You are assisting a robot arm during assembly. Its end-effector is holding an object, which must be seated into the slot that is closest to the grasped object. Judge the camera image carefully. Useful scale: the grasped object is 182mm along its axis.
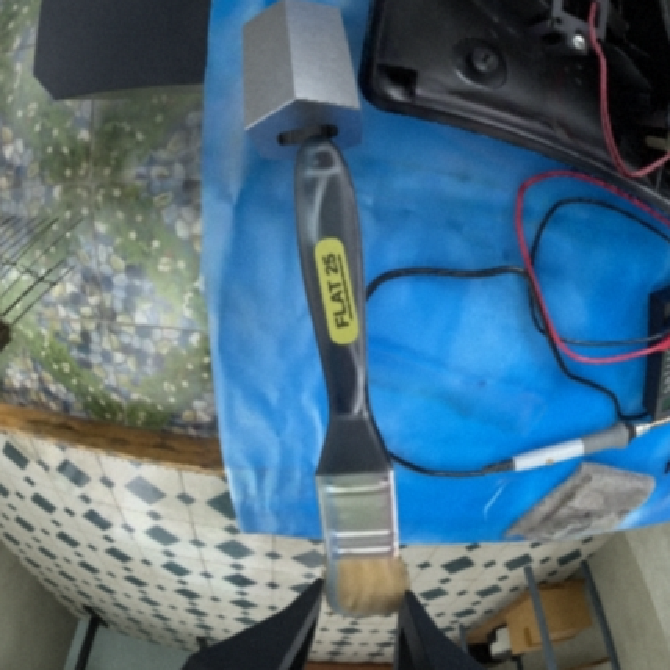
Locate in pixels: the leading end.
[315, 135]

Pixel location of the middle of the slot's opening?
[307, 135]

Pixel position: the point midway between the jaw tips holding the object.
[362, 596]

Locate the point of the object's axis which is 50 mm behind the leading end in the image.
[333, 273]

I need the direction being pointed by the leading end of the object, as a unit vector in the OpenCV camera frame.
[-0.12, -0.99, -0.11]

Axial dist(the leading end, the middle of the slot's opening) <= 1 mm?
Yes

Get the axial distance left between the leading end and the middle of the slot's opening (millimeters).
0.6 mm

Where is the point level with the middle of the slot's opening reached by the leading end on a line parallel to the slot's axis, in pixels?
[315, 134]

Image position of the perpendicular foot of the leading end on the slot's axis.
[307, 136]

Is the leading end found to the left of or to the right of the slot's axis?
Right

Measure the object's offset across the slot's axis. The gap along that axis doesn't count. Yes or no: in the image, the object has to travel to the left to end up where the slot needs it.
Yes

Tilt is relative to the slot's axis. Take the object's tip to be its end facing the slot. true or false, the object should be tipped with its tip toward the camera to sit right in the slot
false
